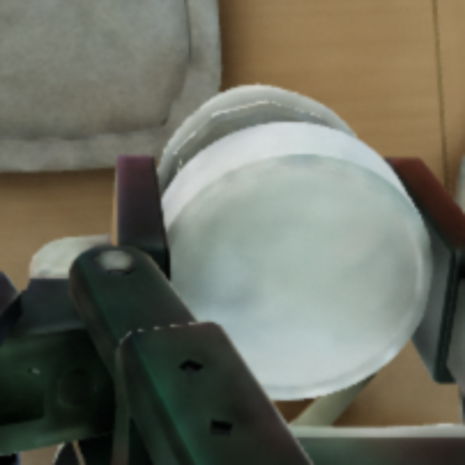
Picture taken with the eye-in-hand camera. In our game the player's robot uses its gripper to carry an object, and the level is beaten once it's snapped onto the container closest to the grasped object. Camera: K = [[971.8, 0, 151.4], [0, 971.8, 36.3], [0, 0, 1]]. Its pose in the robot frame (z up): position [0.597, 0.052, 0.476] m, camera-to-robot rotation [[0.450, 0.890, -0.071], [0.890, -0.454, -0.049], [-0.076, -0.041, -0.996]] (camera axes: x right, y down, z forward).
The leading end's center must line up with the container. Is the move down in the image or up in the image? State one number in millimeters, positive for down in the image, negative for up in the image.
-4.0

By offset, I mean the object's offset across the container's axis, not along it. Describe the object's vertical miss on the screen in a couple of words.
Too far down

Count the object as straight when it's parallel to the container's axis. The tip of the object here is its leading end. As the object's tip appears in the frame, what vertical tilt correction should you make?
Tip tilted down

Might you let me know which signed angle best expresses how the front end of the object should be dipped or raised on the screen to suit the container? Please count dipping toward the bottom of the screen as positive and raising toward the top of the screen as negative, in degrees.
+20°

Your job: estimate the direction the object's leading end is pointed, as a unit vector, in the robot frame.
[-0.36, 0.06, -0.93]

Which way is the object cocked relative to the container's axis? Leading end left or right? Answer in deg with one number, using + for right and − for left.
-6

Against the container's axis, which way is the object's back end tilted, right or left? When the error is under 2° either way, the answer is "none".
Right

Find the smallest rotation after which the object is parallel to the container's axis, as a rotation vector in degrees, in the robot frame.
[-3, -21, 0]

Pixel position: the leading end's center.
(282, 242)

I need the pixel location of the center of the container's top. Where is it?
(267, 208)

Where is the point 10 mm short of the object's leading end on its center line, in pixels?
(293, 276)

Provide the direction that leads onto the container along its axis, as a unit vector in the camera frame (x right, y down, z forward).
[0.08, 0.04, 1.00]

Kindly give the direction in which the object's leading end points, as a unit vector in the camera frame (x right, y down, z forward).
[-0.04, -0.31, 0.95]

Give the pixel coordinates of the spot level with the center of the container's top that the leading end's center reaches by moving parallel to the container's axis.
(278, 232)

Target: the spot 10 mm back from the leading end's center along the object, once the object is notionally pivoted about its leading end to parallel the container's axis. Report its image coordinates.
(286, 253)

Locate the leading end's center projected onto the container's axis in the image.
(269, 217)
